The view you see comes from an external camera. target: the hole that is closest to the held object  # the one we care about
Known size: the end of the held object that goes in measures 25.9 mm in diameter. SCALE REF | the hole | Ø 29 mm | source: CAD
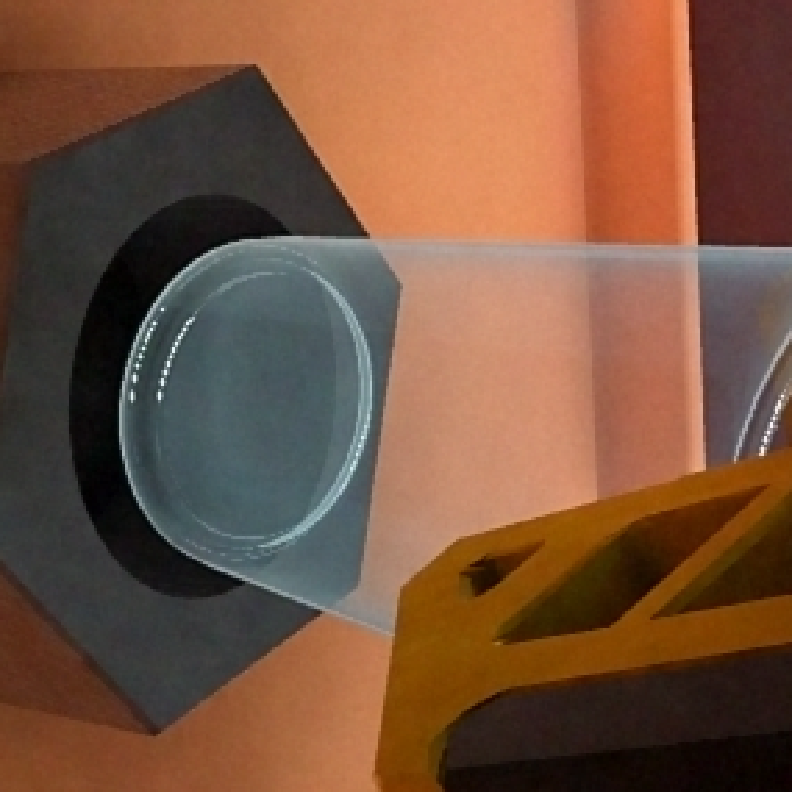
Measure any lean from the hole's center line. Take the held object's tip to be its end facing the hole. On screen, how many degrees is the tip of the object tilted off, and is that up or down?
3.9°, up
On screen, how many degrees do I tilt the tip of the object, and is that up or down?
3.9°, down
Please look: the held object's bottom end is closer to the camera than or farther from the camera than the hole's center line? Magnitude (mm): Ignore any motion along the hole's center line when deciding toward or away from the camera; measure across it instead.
0.1 mm closer
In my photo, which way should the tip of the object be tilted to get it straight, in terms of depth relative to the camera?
Toward the camera
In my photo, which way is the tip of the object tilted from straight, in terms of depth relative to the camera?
Away from the camera
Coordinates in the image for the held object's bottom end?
(251, 403)
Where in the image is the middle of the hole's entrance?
(212, 396)
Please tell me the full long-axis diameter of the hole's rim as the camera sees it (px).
406
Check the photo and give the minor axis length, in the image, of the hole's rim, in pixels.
265
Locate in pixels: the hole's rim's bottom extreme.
(193, 599)
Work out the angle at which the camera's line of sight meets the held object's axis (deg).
41.1
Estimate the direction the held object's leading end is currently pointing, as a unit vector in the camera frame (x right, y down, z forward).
[-0.65, -0.12, 0.75]
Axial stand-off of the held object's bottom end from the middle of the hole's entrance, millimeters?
3.8 mm
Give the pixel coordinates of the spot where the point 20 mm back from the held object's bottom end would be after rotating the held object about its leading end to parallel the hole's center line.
(487, 425)
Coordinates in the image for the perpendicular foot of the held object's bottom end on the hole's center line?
(253, 400)
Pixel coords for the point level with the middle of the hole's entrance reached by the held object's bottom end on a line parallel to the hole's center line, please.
(210, 399)
